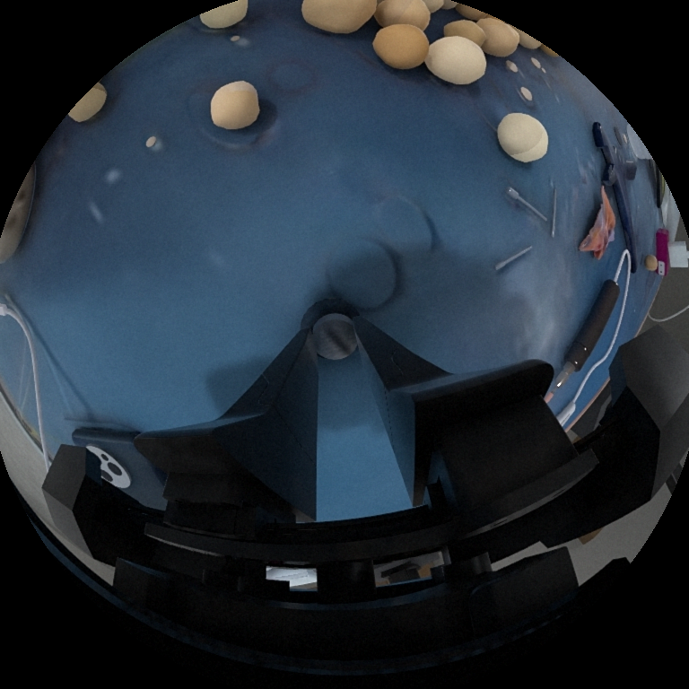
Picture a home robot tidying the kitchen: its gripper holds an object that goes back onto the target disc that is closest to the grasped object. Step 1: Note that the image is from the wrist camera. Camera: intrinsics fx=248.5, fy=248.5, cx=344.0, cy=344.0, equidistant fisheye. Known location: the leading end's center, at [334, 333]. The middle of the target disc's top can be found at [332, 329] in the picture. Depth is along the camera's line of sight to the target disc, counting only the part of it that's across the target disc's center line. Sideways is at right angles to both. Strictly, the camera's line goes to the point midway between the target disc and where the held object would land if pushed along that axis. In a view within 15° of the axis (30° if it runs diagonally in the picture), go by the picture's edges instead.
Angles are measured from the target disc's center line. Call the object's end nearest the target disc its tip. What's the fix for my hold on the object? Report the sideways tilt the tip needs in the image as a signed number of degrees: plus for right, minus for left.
-10.6°

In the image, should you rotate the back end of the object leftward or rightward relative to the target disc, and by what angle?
Rightward, 10.6°

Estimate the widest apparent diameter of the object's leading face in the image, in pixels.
44 px

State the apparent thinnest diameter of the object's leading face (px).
39 px

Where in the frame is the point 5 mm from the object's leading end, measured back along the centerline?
[335, 339]

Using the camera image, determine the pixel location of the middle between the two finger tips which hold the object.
[330, 333]

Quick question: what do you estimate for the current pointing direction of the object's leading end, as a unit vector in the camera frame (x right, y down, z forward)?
[-0.06, -0.52, 0.85]

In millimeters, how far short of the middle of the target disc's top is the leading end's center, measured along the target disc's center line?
6 mm

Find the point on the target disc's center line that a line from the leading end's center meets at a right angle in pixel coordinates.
[333, 333]

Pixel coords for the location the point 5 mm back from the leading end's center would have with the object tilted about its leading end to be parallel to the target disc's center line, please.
[336, 337]

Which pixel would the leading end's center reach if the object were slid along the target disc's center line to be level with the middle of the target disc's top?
[332, 329]
